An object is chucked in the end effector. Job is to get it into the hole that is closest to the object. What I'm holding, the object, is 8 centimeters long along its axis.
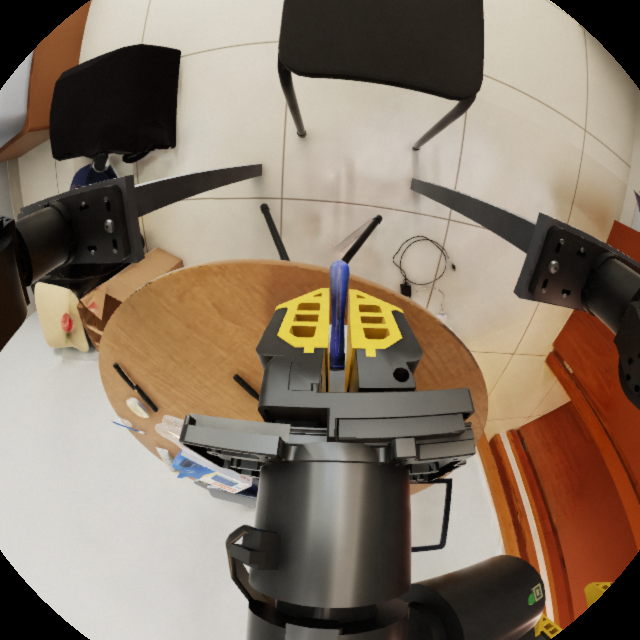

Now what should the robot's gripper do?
Swing the object's back end 2 degrees farther from the camera, pivoting on its leading end. Shift the object 1 mm left. Then push it straight in.
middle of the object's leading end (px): [336, 368]
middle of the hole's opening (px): [335, 368]
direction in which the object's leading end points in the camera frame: [0.01, 0.81, 0.58]
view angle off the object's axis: 44 degrees
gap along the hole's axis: 0 mm
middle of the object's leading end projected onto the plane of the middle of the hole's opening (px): [336, 368]
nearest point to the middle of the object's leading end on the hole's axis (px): [335, 368]
